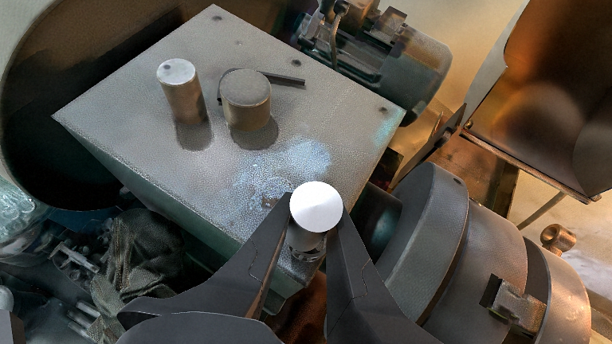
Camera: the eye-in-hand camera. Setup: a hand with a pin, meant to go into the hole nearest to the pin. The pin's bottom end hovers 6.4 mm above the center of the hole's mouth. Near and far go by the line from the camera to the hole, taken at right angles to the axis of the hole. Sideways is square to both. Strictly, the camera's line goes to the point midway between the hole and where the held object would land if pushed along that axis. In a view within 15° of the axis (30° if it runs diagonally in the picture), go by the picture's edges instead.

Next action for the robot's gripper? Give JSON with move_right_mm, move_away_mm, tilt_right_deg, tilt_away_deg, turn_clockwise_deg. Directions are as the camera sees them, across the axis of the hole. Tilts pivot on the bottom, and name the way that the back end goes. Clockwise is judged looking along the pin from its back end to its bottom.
{"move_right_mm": 4.2, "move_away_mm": 2.8, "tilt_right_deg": 1, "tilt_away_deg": 1, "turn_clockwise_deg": 0}
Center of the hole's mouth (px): [310, 235]
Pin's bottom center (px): [303, 233]
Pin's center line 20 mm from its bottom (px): [308, 223]
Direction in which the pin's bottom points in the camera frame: [-0.12, 0.44, 0.89]
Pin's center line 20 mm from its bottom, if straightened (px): [308, 222]
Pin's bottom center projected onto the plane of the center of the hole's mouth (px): [301, 236]
